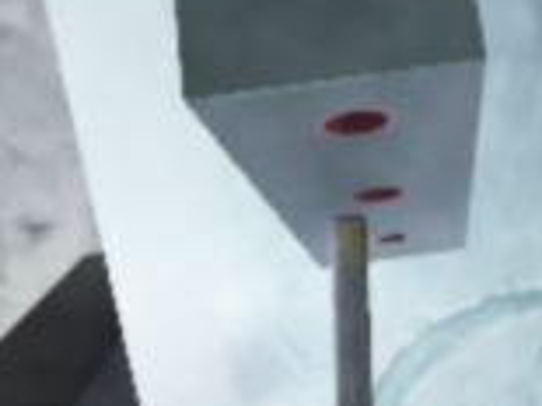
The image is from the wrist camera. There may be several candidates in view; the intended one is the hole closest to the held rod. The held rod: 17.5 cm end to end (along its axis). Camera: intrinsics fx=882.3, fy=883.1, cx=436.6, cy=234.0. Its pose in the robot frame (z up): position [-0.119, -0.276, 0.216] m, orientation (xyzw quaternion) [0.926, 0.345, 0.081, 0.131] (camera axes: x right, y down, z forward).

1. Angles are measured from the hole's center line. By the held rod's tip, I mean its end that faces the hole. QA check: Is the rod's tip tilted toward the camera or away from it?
The tip is tilted 14° toward the camera.
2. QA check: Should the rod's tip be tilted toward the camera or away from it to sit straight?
The tip should be tilted 14° away from the camera.
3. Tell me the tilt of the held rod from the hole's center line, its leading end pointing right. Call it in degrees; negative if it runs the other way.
5
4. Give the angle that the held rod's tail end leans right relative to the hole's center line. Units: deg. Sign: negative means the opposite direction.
-5
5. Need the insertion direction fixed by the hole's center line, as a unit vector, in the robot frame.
[-0.65, 0.57, -0.50]
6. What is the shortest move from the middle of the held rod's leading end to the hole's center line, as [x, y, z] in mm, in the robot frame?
[3.7, 3.6, -0.8]
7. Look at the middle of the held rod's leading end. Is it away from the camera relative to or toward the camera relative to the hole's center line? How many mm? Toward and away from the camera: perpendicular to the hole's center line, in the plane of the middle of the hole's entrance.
1 mm toward
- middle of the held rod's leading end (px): (348, 215)
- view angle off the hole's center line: 75°
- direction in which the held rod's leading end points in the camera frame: [-0.03, -1.00, -0.03]
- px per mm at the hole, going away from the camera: 1.6
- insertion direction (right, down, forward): [-0.14, -0.97, 0.21]
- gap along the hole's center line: 3 mm
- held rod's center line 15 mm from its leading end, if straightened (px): (359, 306)
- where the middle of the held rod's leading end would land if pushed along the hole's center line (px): (345, 197)
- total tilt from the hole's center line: 15°
